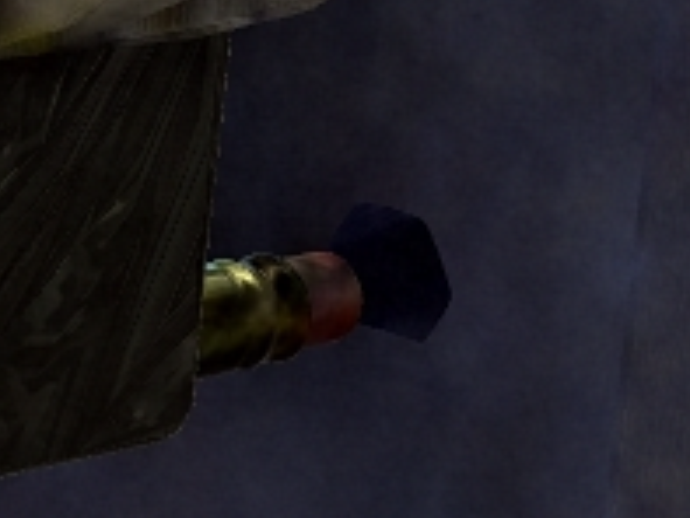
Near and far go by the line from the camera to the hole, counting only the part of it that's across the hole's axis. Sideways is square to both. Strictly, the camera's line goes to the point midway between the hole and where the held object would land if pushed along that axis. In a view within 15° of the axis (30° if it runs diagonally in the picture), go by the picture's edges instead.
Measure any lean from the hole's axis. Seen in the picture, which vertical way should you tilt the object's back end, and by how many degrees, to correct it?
Down, 9°
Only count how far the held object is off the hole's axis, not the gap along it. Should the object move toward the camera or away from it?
toward
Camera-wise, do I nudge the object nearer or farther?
nearer
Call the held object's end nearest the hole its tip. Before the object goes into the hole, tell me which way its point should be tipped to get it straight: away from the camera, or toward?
Away
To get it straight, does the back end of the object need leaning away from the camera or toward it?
Toward the camera
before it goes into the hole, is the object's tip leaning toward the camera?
yes
